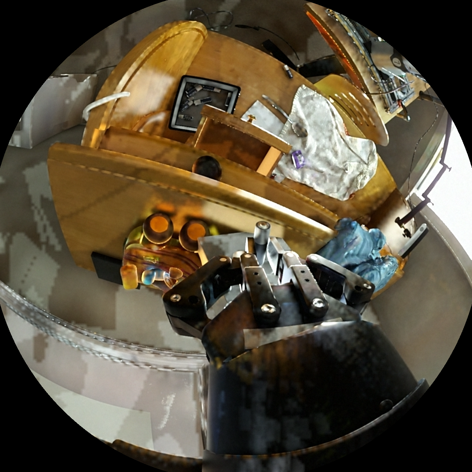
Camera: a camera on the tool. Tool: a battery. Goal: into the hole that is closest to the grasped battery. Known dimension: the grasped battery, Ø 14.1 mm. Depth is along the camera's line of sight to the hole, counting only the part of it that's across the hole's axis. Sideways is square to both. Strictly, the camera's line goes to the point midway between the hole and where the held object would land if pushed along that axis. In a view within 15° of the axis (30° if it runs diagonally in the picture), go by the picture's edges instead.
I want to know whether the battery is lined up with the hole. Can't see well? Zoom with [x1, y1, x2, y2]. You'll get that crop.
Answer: [220, 210, 320, 310]
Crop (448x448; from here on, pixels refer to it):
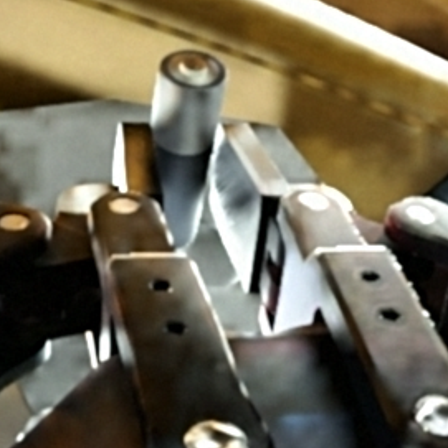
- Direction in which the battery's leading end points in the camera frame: [-0.02, 0.76, 0.65]
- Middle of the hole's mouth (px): (208,254)
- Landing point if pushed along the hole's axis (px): (160,239)
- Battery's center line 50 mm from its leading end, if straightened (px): (260,79)
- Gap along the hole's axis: 0.40 cm
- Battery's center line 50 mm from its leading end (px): (193,66)
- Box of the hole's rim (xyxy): [172, 223, 243, 287]
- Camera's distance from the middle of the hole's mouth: 19.3 cm
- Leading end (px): (166,230)
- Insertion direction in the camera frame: [-0.30, 0.71, 0.64]
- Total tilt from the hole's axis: 16°
